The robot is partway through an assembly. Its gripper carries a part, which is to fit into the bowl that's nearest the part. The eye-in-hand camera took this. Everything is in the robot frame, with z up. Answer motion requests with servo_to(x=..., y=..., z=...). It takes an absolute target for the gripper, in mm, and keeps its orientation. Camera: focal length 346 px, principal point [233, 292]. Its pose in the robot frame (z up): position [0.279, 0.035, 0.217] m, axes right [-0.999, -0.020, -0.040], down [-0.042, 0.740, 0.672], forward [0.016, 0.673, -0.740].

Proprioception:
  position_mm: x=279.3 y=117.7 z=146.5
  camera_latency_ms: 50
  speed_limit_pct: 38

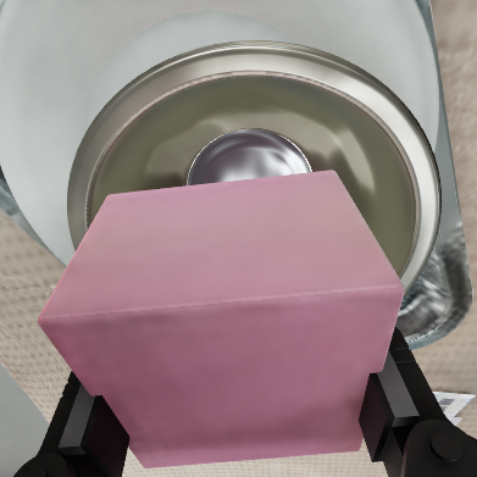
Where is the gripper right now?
x=279.3 y=117.7 z=146.5
